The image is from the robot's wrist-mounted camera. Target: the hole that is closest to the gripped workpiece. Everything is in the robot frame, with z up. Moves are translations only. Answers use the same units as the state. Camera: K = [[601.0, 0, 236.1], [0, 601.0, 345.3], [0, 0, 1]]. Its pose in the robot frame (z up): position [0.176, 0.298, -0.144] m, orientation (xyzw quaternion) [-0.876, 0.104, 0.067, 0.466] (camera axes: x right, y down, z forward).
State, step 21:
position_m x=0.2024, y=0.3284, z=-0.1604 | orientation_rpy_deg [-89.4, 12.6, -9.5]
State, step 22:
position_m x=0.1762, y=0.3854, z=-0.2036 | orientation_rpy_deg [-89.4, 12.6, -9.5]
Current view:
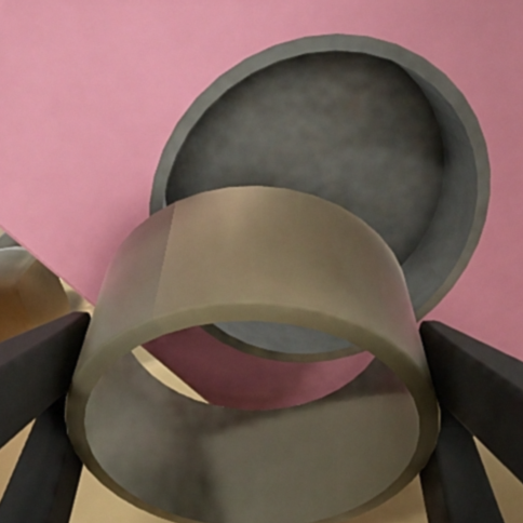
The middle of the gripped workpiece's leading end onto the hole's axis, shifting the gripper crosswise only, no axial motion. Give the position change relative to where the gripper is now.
x=0.0161, y=-0.0007, z=0.0119
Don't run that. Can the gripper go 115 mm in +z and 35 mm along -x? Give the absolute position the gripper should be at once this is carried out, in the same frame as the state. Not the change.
x=0.1412, y=0.3854, z=-0.0886
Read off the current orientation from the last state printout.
[-89.4, 12.6, -9.5]
